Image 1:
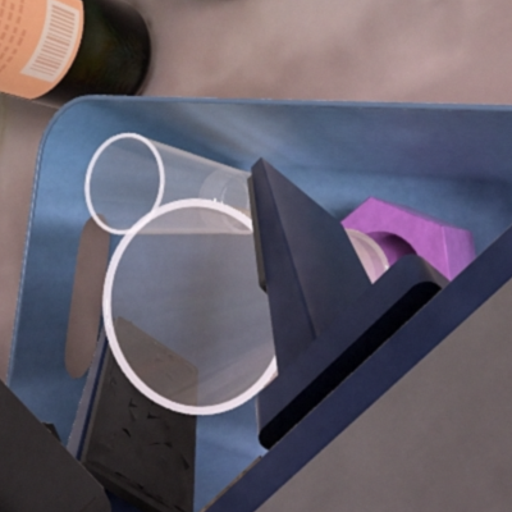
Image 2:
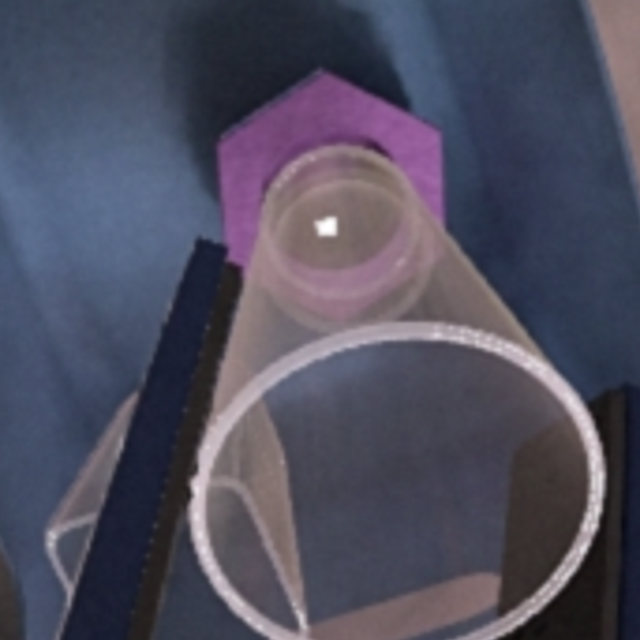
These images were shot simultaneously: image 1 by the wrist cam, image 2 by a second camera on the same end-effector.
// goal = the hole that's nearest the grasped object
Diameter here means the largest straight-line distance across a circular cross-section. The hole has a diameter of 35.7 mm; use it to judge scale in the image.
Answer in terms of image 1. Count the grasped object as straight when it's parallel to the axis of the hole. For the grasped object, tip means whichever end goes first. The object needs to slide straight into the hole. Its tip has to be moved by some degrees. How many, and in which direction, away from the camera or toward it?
7 degrees, toward the camera.
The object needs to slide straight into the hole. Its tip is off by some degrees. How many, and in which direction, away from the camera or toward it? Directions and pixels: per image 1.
7 degrees, away from the camera.
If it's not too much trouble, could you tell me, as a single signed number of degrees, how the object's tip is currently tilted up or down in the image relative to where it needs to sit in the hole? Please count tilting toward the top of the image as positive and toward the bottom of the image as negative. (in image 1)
+3°
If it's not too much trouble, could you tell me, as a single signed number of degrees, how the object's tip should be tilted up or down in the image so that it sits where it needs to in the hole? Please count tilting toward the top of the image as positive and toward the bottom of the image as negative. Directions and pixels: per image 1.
-3°
